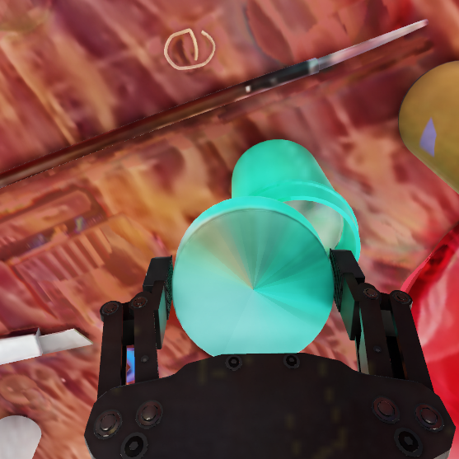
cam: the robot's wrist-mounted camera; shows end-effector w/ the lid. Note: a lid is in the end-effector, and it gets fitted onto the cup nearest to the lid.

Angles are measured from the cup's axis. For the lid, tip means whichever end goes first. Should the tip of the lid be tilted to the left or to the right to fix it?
The tip should be tilted to the right.
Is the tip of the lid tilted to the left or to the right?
The tip is tilted to the left.
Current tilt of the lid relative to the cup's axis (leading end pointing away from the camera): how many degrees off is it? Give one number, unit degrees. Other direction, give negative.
14
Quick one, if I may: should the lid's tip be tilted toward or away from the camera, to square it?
Toward
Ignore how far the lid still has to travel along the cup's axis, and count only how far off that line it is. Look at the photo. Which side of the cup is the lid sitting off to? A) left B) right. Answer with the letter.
A
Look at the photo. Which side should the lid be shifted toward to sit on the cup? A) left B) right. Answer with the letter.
B
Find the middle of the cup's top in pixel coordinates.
[295, 253]
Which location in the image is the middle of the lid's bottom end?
[250, 270]
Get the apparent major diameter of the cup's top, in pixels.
130 px
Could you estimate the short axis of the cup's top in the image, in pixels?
108 px
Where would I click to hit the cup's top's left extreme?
[231, 264]
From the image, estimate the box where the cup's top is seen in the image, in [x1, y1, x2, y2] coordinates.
[231, 195, 361, 304]
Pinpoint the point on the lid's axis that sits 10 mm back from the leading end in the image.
[252, 282]
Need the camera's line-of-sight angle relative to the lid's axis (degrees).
27°
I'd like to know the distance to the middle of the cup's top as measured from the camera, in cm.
18.6 cm
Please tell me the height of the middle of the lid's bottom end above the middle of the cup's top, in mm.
9.5 mm
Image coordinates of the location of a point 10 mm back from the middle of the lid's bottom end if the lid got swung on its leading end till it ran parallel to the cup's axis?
[252, 287]
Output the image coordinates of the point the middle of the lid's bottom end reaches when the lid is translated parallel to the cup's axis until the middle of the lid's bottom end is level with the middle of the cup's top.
[249, 256]
